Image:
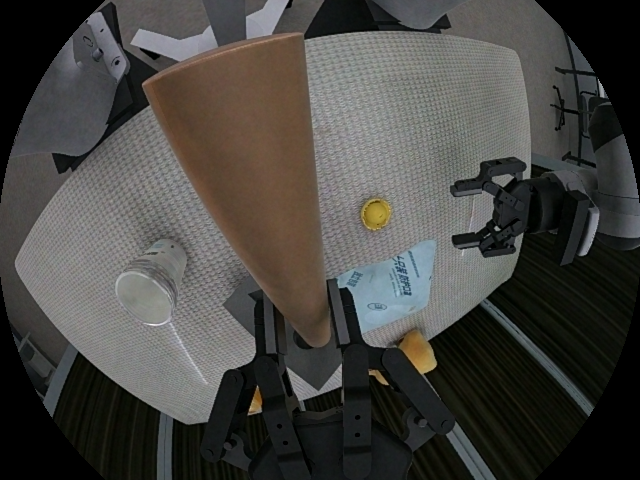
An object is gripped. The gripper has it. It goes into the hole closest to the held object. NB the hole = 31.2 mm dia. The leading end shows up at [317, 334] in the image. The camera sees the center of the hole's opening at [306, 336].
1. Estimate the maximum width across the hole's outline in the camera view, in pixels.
27
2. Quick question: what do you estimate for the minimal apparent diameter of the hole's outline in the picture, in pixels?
26
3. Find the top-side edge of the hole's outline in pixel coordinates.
[306, 323]
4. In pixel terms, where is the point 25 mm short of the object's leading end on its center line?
[315, 330]
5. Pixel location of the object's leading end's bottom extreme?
[317, 347]
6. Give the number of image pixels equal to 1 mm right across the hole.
0.9
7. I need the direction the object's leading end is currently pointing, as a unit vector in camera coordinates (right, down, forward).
[0.06, 0.55, 0.83]
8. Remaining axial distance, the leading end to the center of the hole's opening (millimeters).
Can't tell exactly from nearly end-on: about 0 to 25 mm. A look from the side would help.
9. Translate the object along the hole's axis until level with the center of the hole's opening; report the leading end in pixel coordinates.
[318, 336]
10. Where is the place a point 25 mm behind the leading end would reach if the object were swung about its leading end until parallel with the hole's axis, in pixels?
[315, 330]
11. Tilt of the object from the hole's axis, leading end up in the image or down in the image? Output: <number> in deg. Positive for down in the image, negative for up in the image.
0.2
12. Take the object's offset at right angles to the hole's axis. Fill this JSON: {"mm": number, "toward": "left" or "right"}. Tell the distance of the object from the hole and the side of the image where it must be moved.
{"mm": 13, "toward": "left"}
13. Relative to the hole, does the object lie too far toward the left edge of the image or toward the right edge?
It lies too far toward the right edge.
